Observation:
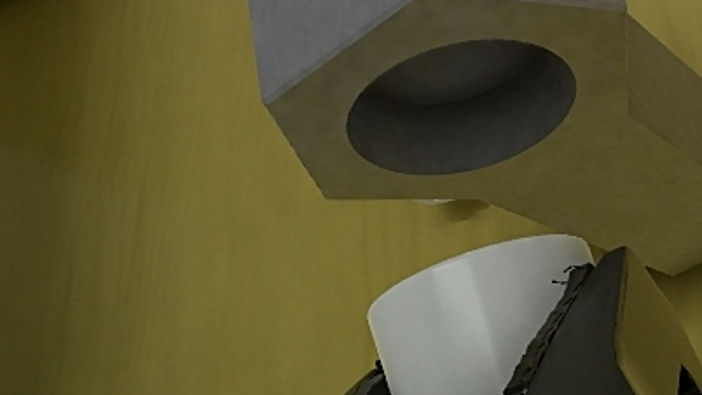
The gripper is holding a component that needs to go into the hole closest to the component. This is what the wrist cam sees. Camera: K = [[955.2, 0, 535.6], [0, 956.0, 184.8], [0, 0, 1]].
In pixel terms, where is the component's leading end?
(478, 281)
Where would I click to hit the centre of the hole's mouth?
(463, 113)
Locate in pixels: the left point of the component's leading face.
(368, 318)
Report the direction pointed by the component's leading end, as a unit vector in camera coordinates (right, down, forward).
[-0.32, -0.89, 0.33]
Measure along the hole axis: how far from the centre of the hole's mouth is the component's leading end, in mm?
18.3 mm
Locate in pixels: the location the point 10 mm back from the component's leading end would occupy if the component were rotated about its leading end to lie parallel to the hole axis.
(499, 366)
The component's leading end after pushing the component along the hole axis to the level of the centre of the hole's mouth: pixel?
(445, 143)
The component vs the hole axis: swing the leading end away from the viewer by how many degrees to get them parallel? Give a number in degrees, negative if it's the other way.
8
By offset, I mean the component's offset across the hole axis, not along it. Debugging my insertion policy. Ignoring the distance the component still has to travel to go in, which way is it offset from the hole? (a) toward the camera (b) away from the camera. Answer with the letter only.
b
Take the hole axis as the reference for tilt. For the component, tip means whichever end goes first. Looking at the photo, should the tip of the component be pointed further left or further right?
It should be pointed further right.
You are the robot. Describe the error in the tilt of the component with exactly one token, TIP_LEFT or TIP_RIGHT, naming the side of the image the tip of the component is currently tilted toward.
TIP_LEFT
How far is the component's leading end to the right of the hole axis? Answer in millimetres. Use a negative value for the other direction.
-2.8
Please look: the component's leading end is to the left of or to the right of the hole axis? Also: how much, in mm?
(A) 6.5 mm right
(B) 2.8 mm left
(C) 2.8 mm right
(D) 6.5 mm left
B
